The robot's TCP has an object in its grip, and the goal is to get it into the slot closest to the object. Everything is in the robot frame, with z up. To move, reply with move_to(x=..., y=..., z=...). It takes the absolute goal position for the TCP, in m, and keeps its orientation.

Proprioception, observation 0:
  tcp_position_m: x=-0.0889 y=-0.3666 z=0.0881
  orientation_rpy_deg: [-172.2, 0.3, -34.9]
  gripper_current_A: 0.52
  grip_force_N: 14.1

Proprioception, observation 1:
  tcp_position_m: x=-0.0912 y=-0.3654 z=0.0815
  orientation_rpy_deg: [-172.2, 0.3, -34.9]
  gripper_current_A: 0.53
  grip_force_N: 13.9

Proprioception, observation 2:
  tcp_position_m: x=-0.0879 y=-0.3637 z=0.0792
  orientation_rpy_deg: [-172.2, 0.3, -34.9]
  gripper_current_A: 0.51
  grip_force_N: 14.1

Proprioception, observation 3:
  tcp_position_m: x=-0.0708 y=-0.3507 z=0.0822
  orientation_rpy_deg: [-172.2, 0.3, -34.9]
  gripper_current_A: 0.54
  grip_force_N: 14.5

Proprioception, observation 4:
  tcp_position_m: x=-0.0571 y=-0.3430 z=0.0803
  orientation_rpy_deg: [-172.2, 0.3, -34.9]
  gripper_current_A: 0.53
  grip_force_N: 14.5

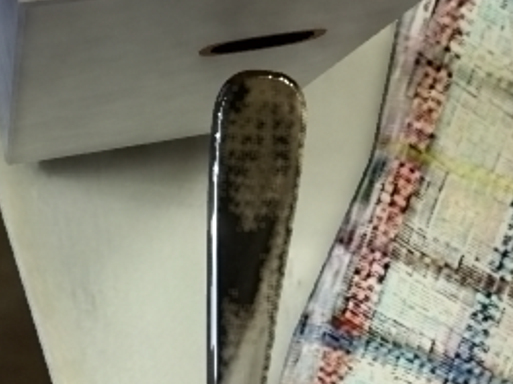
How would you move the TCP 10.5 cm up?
move_to(x=-0.0571, y=-0.3430, z=0.1853)
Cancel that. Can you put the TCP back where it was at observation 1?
move_to(x=-0.0912, y=-0.3654, z=0.0815)
